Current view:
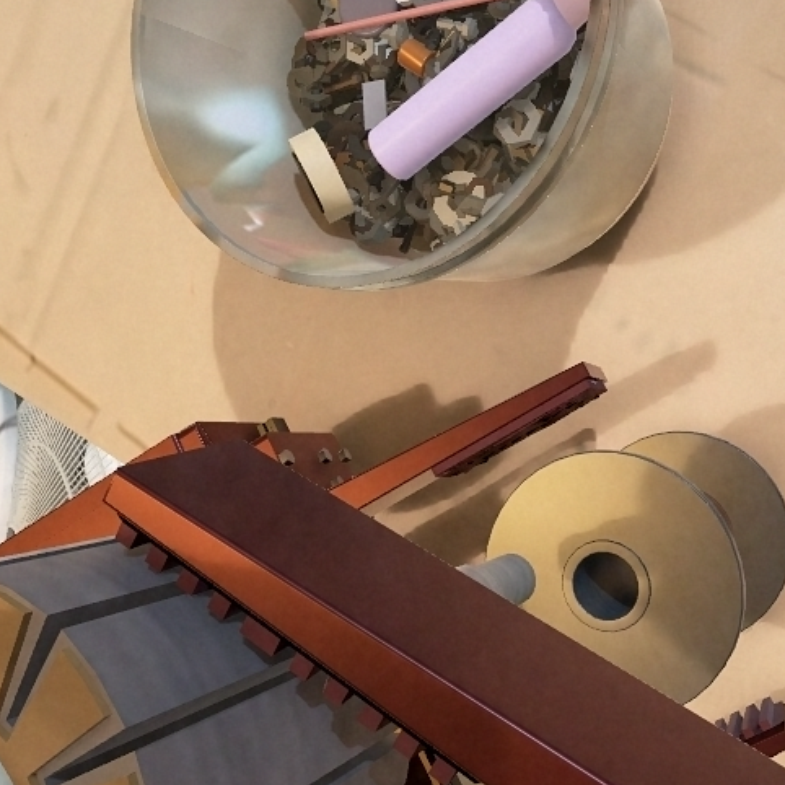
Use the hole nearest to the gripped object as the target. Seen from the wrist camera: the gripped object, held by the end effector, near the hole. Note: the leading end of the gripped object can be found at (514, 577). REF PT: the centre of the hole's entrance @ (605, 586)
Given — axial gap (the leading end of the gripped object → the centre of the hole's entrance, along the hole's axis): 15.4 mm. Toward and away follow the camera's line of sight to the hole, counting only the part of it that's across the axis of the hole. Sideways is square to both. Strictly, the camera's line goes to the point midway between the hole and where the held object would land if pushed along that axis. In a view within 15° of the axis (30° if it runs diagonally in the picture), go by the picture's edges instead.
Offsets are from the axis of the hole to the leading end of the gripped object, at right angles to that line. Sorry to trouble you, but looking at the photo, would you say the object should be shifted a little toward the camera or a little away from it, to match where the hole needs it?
toward
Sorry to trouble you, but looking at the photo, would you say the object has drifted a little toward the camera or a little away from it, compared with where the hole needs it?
away
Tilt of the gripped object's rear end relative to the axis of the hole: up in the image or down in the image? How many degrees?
Up, 1 deg
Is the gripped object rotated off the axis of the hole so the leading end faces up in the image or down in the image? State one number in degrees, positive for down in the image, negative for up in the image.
1
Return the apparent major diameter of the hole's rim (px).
69 px
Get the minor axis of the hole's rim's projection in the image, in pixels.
62 px
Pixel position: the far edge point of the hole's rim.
(578, 601)
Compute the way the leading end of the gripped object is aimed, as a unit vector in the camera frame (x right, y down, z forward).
[0.44, -0.03, 0.90]
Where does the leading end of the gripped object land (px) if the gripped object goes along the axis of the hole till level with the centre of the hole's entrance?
(544, 563)
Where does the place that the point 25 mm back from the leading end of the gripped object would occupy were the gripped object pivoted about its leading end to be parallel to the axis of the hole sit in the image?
(456, 606)
